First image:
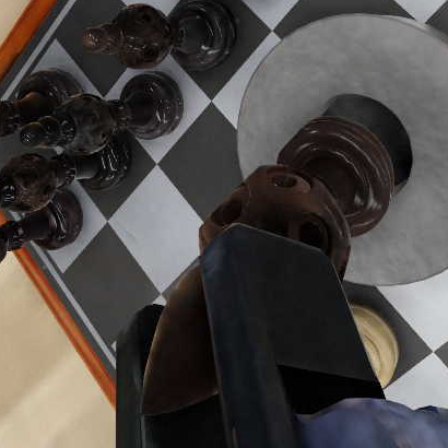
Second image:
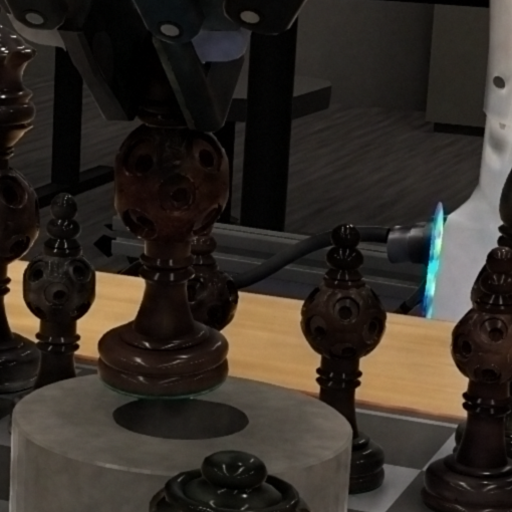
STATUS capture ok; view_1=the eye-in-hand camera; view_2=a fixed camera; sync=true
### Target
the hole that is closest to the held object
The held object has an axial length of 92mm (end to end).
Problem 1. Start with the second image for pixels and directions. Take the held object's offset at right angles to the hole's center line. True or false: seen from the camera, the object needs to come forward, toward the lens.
True
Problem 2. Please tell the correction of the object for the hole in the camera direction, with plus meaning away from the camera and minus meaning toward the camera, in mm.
-0.8 mm
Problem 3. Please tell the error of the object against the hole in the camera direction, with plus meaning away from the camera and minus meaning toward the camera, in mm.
+0.8 mm
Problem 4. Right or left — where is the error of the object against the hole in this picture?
Left
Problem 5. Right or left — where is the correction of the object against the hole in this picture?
Right
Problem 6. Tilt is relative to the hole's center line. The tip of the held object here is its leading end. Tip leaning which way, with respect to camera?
Away from the camera.
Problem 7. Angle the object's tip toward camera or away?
toward
